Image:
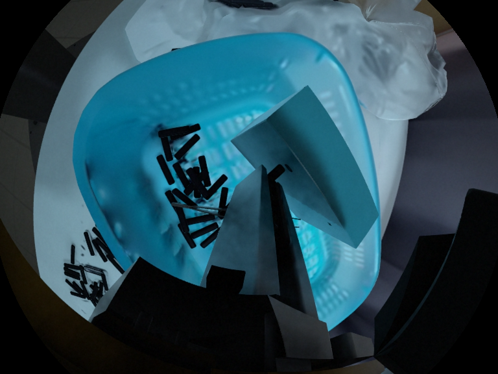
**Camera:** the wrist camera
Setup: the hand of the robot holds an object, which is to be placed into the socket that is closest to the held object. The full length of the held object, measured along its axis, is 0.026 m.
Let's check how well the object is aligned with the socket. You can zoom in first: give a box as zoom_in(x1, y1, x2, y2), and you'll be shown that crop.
zoom_in(240, 110, 340, 210)
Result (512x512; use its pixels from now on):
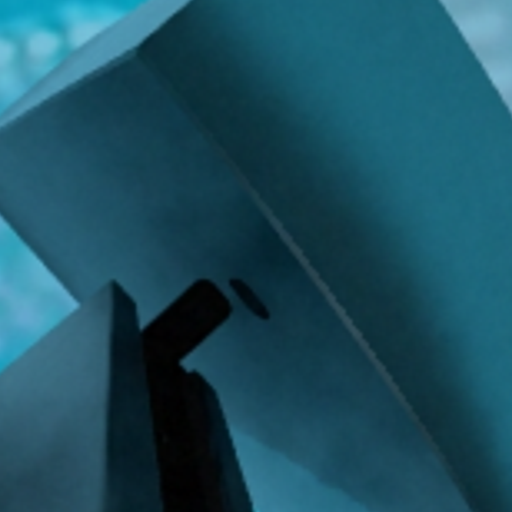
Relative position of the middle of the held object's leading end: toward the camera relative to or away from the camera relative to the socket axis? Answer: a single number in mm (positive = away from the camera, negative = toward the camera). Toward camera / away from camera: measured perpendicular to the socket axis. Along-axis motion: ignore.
0
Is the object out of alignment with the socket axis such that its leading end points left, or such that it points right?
Right
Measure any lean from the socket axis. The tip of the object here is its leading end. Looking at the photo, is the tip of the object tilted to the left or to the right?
To the right.
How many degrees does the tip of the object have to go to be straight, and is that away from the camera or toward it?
15°, away from the camera
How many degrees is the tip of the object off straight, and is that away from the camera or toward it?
15°, toward the camera
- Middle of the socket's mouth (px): (249, 299)
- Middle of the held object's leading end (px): (221, 291)
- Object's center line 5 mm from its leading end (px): (186, 322)
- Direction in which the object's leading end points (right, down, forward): [0.73, -0.67, -0.15]
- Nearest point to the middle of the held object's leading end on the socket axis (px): (240, 308)
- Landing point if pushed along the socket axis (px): (230, 281)
